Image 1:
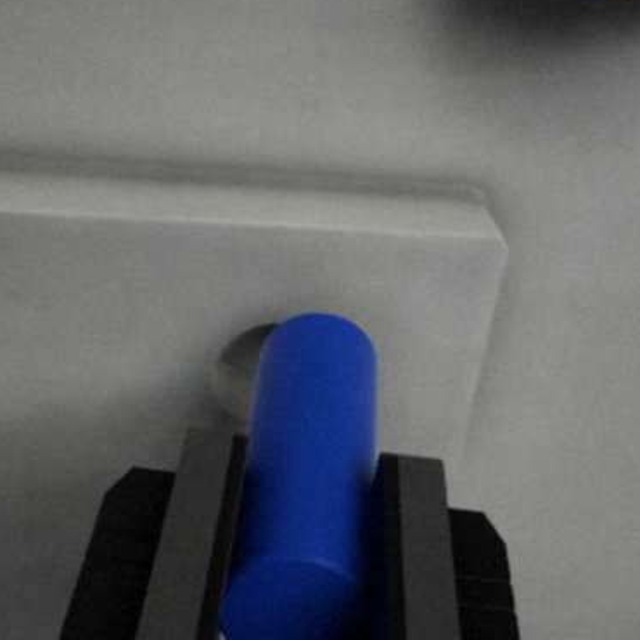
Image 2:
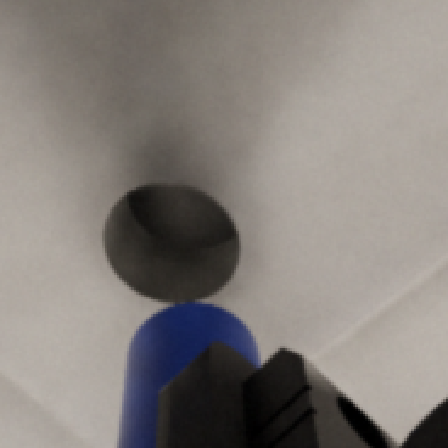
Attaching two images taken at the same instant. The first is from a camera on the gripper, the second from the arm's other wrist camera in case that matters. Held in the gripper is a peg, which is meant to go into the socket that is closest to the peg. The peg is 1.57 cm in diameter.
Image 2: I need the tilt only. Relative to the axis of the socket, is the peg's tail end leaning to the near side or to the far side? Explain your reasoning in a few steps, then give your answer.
Leading end at [193, 362]
10 mm back along its center line: [193, 400]
If it were straight, that would be at [179, 412]
The difference has a component of 13.7 px to the near side
At about 7.21 px/mm, that's 13.7 / 7.21 = 1.9 mm
Its tail end leans asin(1.9 / 10) = 11° that way, so its leading end points to the far side
Answer: Near side
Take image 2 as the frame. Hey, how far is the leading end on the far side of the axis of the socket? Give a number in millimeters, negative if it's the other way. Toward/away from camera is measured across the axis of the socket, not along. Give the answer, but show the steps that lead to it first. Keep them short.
Image 2: leading end at [193, 362], socket at [171, 244]
Image 1: leading end at [318, 362], socket at [272, 374]
Let g be the gap along the axis, d the offset away from image 2's camera, and s the offset to the right in image 2
s ≈ 6.8 mm
In image 2 it looks 12.2 mm out along the axis: 0.52 g + 0.86 d - 0.03 s = 12.2
In image 1 it looks 0.0 mm out along the axis: 0.57 g - 0.14 d - 0.81 s = 0.0
Solving: g = 11.5 mm, d = 7.5 mm
Answer: 7.5
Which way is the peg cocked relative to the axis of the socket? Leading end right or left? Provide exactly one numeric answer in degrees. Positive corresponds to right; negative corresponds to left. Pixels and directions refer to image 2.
-6
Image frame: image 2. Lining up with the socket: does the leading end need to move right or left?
Left
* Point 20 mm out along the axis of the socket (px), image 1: [293, 460]
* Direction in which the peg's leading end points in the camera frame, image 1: [0.00, -0.48, 0.88]
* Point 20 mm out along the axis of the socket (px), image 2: [139, 333]
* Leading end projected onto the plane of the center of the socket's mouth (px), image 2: [207, 310]
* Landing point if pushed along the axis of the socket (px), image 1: [305, 317]
